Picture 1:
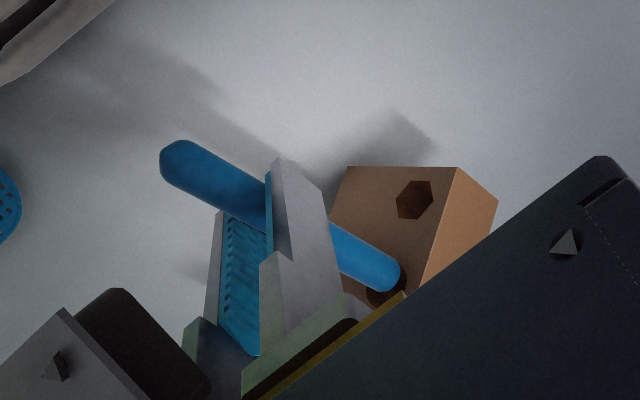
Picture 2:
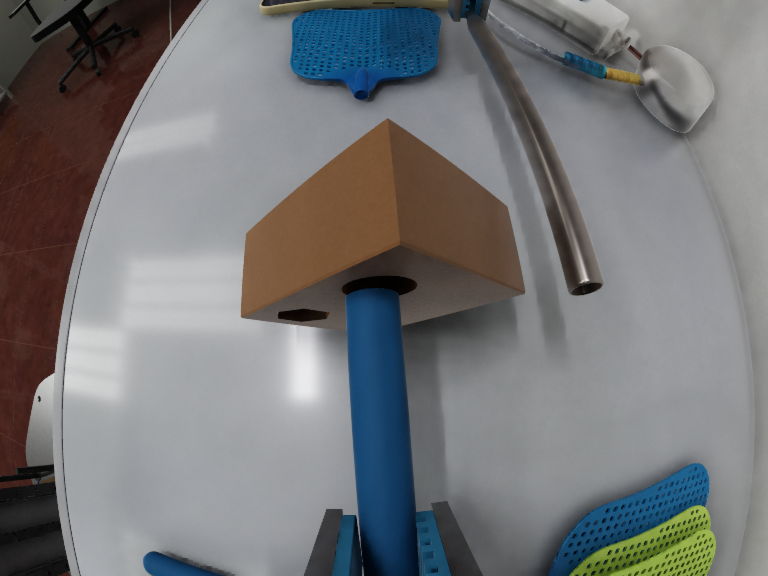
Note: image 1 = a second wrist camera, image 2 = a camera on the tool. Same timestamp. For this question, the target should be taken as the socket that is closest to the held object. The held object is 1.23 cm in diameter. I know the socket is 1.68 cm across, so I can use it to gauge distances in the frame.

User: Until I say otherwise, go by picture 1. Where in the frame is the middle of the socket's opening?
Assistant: (386, 284)
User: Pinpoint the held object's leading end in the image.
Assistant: (385, 274)
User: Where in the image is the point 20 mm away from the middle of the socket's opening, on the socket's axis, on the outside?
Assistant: (348, 262)
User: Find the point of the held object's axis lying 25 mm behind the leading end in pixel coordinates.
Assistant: (339, 249)
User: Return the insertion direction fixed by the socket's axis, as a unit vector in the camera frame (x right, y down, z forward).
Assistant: [0.65, 0.42, 0.63]
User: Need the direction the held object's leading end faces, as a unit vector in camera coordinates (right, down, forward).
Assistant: [0.64, 0.39, 0.66]
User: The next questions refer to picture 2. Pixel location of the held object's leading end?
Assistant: (372, 296)
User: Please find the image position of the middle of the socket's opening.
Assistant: (379, 288)
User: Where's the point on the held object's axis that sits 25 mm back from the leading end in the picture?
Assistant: (379, 407)
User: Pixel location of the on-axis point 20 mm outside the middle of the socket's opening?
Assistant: (385, 379)
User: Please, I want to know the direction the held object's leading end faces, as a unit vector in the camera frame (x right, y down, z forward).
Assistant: [-0.07, -0.94, 0.33]
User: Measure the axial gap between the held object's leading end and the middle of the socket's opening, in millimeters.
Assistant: 1.1
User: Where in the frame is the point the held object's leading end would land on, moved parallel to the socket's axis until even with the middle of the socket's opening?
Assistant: (371, 292)
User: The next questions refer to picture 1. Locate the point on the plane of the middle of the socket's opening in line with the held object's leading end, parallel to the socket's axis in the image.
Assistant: (387, 276)
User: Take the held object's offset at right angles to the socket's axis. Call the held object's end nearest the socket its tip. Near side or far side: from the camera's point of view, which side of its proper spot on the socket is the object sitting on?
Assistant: Far side
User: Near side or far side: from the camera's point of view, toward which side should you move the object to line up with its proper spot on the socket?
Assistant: Near side
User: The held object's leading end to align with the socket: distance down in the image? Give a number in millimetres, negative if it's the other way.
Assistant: 2.8
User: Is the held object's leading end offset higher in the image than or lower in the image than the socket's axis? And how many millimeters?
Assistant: 2.8 mm higher
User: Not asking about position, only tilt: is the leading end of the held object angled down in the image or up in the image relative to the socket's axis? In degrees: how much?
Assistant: 1° up
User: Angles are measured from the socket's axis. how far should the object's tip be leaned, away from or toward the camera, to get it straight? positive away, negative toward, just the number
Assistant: -2°
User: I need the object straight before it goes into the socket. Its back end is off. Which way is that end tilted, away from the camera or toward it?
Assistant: Toward the camera.
